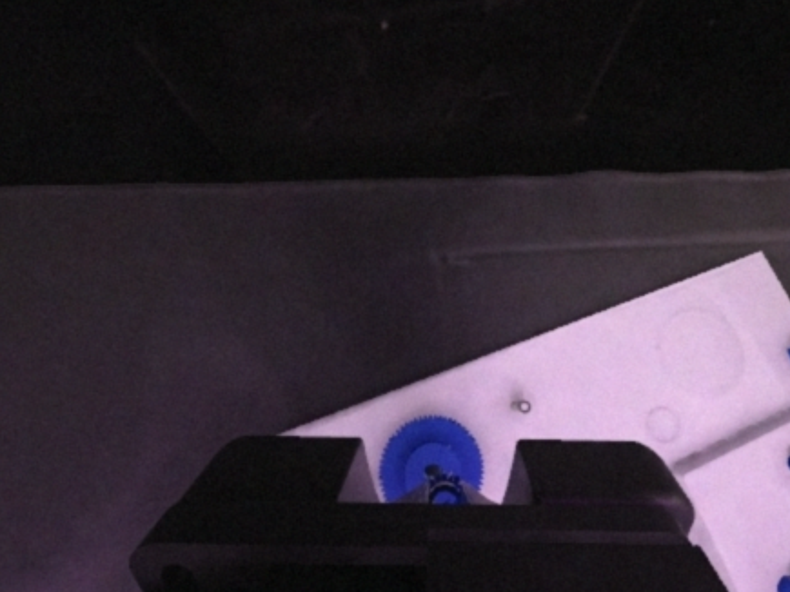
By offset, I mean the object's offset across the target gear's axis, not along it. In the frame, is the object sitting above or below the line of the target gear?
Below

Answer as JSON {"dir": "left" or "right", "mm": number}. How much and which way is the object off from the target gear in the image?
{"dir": "right", "mm": 3.3}
